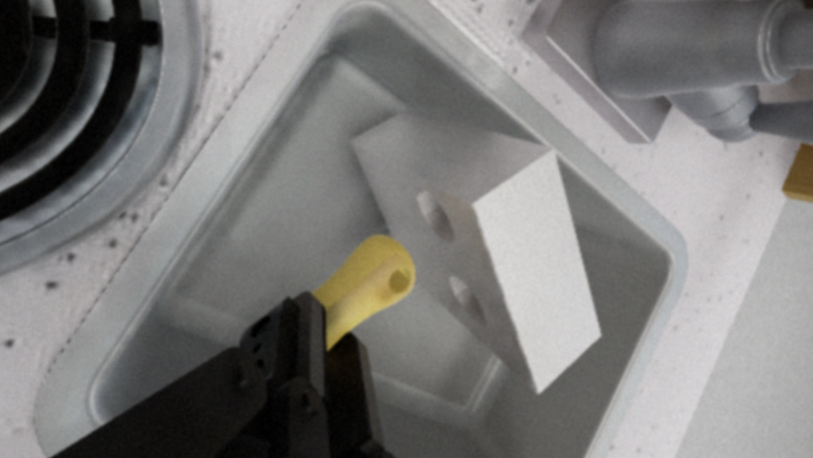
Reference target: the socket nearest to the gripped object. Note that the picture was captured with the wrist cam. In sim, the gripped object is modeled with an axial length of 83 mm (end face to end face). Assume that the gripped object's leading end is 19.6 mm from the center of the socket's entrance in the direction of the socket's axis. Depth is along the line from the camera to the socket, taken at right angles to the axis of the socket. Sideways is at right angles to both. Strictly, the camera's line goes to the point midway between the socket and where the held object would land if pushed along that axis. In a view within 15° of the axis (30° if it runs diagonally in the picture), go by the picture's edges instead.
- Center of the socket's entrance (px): [434, 215]
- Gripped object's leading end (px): [405, 249]
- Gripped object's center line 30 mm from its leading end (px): [333, 309]
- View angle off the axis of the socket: 71.6°
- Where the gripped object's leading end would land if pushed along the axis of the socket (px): [450, 219]
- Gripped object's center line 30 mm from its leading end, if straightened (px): [329, 302]
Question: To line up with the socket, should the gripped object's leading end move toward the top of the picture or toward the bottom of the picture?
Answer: Up
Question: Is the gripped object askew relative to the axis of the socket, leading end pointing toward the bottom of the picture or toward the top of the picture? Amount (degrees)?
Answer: Up, 5.5°
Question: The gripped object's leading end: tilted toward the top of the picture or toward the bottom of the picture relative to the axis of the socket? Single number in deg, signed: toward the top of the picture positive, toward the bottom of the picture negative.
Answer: 5.5
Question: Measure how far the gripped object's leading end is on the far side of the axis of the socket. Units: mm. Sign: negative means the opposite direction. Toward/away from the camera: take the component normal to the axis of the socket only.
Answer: -12.7
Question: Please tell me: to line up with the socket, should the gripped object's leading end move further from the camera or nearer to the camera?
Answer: Further
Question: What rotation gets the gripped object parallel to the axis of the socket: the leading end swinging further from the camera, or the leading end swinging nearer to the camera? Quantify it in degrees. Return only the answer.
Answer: Further, 4.8°
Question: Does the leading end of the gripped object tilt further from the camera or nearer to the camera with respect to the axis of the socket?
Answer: Nearer
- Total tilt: 7.2°
